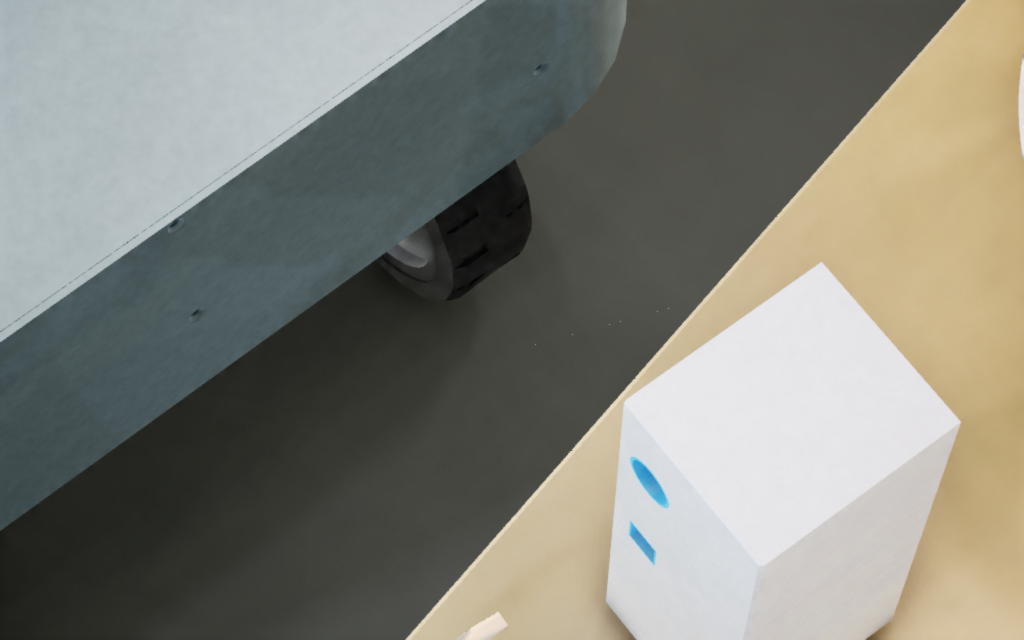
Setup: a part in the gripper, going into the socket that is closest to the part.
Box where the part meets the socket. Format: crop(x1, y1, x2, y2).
crop(430, 280, 790, 640)
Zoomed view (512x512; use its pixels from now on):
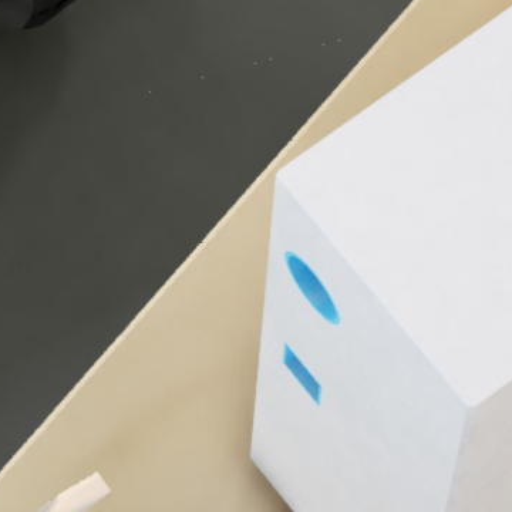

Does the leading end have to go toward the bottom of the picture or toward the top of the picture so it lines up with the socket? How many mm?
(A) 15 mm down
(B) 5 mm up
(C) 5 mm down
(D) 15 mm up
B

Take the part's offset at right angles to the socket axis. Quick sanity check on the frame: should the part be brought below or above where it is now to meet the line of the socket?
Above

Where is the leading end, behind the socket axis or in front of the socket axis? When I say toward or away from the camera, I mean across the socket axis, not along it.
behind

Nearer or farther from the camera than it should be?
farther

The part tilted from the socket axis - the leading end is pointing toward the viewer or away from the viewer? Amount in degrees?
6.6° away

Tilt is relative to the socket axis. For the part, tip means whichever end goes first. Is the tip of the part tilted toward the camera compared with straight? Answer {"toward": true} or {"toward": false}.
{"toward": false}

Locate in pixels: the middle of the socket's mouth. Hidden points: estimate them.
(312,288)

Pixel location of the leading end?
(103,482)

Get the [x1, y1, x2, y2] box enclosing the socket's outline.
[287, 255, 336, 320]

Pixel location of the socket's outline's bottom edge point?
(335,320)

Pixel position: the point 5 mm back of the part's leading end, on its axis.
(71,503)

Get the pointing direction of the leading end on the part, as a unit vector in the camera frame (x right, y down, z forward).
[0.80, -0.48, 0.35]

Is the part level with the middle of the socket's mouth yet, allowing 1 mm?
no

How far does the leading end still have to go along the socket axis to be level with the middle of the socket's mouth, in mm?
34 mm

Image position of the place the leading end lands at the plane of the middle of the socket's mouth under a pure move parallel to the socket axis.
(322,326)
